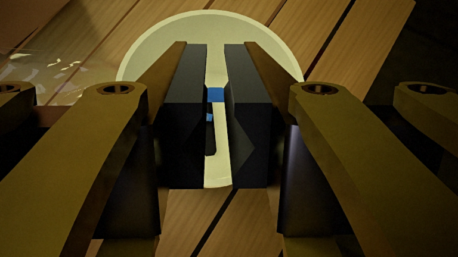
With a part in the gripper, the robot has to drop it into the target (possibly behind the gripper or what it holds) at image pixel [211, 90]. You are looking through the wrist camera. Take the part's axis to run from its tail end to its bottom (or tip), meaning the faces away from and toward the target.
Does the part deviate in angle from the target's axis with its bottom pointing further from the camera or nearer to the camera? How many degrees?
Unclear from this view: probably between 1 deg further and 34 deg further. I'd look again from closer, or from another side.
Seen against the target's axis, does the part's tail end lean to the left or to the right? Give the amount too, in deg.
Hard to tell from this view: probably between 27 deg left and 3 deg right. I'd look again from closer, or from another side.
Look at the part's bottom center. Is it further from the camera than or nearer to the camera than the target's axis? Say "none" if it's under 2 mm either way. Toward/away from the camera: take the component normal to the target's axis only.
Nearer
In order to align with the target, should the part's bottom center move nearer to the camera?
No
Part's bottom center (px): (215, 96)
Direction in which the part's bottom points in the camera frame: [-0.05, 0.20, 0.98]
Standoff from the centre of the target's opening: 31.0 mm
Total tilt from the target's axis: 7 deg
